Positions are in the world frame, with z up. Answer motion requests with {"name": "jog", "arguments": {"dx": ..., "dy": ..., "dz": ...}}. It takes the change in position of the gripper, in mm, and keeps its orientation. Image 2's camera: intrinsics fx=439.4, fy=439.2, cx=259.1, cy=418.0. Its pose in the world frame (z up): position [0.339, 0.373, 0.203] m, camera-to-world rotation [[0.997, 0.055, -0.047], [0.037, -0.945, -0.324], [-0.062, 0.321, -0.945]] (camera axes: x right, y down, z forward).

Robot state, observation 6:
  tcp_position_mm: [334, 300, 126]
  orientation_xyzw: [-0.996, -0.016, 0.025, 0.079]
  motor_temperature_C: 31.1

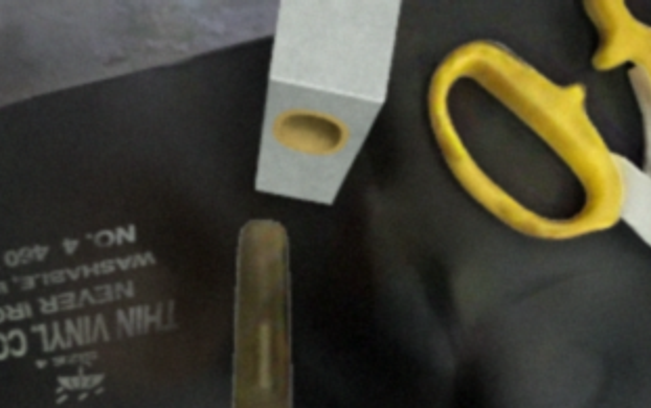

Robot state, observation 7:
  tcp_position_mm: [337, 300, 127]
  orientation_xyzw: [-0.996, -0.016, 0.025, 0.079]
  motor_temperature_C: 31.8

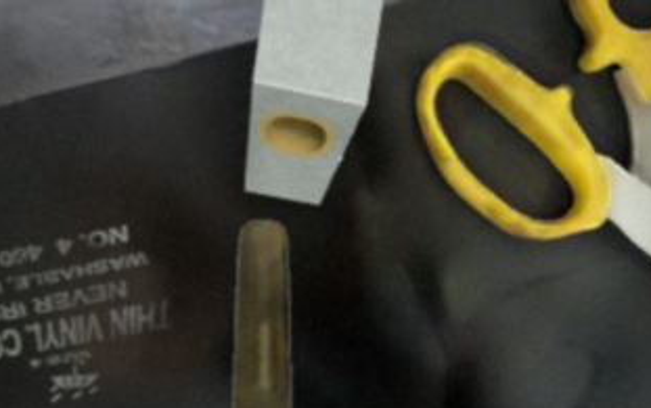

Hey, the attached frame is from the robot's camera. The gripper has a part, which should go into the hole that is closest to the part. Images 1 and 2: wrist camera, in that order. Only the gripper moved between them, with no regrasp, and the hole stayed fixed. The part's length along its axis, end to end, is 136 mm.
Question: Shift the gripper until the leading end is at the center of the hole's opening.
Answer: {"name": "jog", "arguments": {"dx": 7, "dy": 25, "dz": -20}}
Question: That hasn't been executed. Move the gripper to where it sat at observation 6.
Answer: {"name": "jog", "arguments": {"dx": -3, "dy": 0, "dz": -1}}
